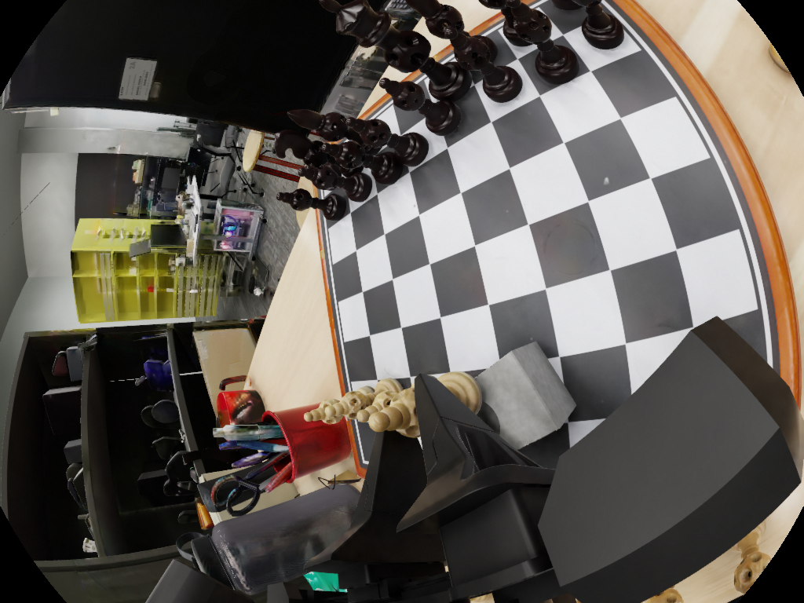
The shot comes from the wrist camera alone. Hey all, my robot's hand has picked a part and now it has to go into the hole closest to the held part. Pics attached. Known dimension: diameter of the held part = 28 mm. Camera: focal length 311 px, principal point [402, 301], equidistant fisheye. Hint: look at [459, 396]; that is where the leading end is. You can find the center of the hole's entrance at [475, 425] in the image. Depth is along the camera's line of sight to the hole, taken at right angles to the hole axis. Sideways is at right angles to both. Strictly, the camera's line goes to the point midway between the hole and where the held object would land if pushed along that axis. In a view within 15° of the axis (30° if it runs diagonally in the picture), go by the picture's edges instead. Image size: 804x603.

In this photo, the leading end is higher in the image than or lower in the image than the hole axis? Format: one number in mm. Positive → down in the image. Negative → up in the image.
-18.2
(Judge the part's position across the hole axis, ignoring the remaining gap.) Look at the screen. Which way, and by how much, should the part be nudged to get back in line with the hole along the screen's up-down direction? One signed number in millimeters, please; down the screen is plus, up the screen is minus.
+18.2 mm
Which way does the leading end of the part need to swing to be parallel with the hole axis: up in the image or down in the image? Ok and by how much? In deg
up, 1 degree
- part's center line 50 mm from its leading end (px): [402, 417]
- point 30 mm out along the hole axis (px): [442, 445]
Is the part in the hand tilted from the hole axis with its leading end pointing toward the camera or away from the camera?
away
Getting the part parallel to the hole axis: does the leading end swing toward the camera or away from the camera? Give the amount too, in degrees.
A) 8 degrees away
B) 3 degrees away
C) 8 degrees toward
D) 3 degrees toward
C
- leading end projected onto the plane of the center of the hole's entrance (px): [463, 394]
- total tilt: 8 degrees
